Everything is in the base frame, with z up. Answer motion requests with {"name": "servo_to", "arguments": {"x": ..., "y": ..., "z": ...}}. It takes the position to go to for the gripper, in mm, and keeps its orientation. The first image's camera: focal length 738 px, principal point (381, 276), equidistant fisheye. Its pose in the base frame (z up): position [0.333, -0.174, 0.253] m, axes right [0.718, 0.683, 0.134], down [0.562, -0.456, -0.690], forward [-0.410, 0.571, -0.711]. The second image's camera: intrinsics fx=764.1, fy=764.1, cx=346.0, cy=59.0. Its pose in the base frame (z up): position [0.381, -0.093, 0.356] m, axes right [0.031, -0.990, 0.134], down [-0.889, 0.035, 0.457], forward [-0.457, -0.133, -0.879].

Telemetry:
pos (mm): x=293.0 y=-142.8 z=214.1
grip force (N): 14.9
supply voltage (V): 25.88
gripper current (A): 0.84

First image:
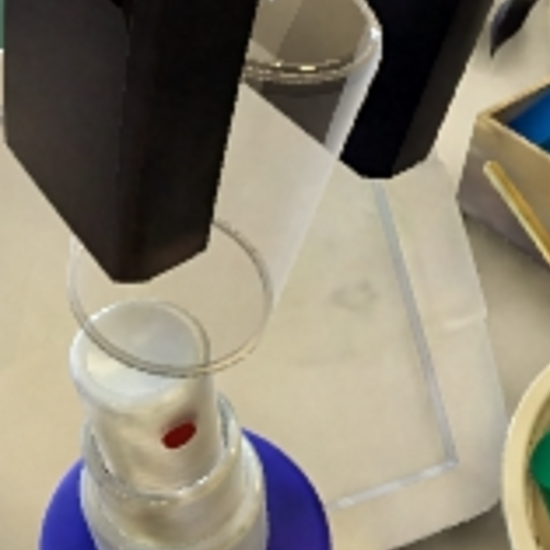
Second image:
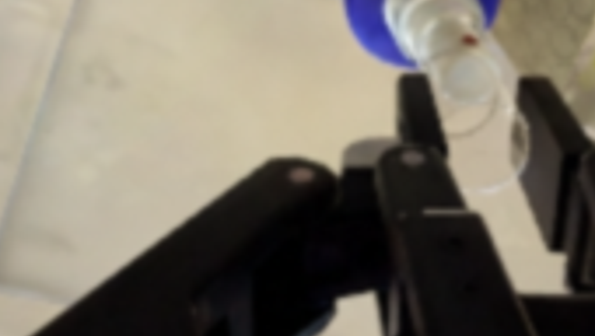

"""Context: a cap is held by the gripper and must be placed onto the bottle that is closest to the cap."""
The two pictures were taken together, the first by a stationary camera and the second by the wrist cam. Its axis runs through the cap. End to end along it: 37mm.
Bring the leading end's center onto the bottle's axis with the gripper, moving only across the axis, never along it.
{"name": "servo_to", "arguments": {"x": 294.3, "y": -148.8, "z": 214.1}}
